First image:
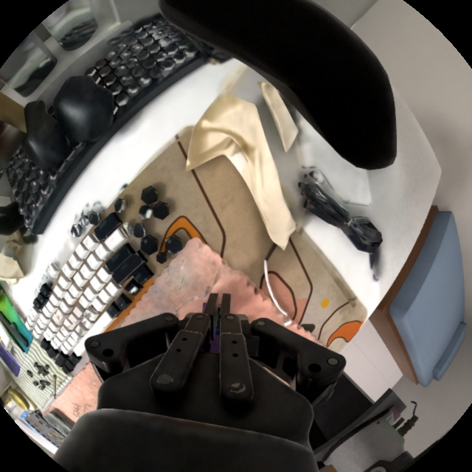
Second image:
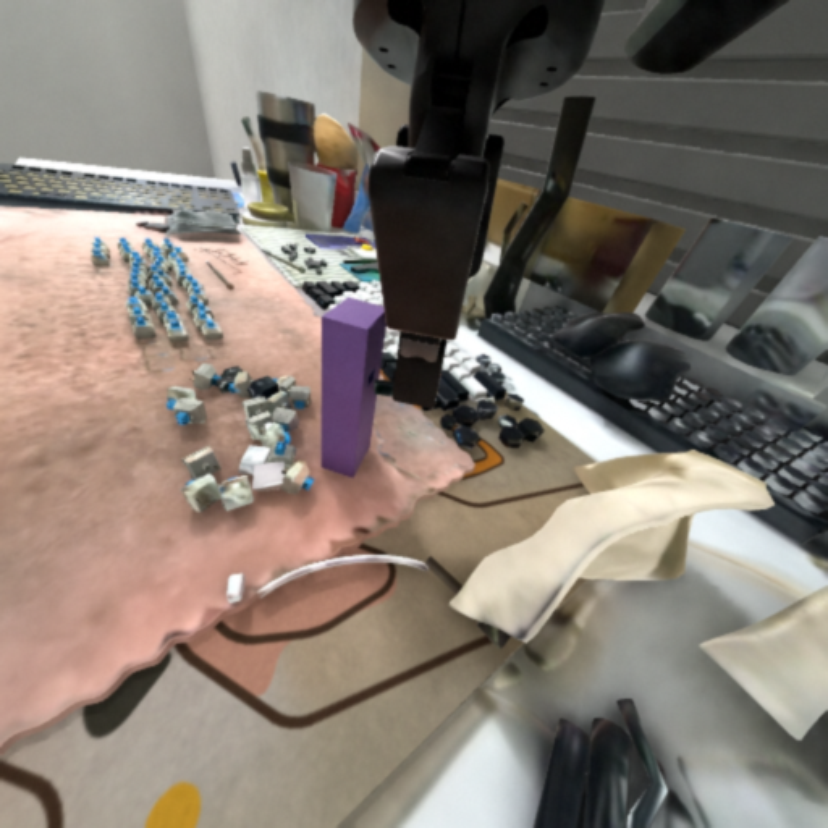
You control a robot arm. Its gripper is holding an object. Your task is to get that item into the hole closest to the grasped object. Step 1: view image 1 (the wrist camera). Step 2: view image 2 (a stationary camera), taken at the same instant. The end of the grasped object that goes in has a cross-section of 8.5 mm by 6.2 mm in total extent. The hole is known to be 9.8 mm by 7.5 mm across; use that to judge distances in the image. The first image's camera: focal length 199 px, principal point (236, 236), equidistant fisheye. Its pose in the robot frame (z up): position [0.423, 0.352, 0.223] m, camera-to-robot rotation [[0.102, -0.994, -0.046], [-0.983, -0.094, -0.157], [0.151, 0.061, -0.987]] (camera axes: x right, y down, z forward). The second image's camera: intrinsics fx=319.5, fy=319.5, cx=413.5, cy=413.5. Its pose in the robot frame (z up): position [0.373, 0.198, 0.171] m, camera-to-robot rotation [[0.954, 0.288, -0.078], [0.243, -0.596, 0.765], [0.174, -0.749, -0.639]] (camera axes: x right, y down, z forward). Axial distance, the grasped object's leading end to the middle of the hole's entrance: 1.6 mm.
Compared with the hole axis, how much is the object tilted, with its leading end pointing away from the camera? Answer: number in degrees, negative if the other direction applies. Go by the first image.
+7

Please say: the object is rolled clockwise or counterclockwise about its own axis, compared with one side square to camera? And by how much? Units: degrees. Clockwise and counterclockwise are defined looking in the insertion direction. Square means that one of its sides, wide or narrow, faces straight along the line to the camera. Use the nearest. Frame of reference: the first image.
Hard to tell from this view: probably between 12° clockwise and 36° counterclockwise. A closer look or another angle would help.

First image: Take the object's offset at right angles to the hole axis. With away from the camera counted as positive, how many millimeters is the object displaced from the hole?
5 mm

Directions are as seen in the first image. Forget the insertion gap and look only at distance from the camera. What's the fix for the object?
Move it toward the camera.
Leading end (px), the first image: (220, 328)
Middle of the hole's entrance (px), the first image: (220, 333)
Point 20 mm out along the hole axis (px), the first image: (222, 312)
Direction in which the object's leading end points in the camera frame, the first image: [-0.08, 0.98, 0.17]
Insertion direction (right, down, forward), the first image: [-0.10, 0.99, 0.05]
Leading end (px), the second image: (373, 385)
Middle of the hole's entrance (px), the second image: (371, 377)
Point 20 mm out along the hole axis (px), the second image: (407, 388)
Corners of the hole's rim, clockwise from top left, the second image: (375, 367), (373, 378), (367, 387), (368, 375)
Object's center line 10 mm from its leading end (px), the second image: (391, 388)
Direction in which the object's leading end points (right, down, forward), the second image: [-0.98, -0.17, 0.12]
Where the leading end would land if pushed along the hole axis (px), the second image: (370, 384)
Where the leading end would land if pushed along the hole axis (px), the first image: (219, 330)
